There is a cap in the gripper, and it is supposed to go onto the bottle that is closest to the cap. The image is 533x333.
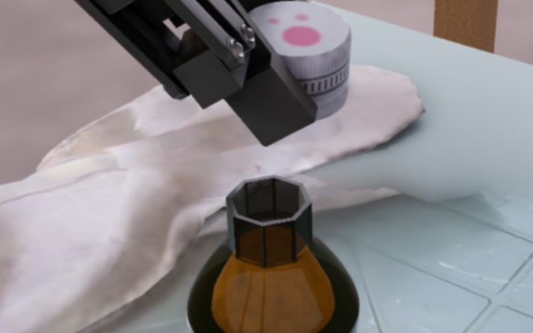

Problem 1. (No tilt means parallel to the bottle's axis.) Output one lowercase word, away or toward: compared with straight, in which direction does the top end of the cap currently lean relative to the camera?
toward

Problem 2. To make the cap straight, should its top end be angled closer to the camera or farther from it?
It should be angled farther from the camera.

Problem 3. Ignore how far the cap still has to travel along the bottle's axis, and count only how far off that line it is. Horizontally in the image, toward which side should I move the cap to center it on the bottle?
The left.

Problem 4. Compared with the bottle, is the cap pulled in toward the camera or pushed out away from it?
Pulled in

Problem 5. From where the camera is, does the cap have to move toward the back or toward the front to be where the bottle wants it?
back

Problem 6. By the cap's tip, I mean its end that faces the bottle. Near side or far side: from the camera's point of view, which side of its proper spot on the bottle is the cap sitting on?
Near side

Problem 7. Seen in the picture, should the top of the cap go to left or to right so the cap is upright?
left

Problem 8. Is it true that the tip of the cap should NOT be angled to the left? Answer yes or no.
yes

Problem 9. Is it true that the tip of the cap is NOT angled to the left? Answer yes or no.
no
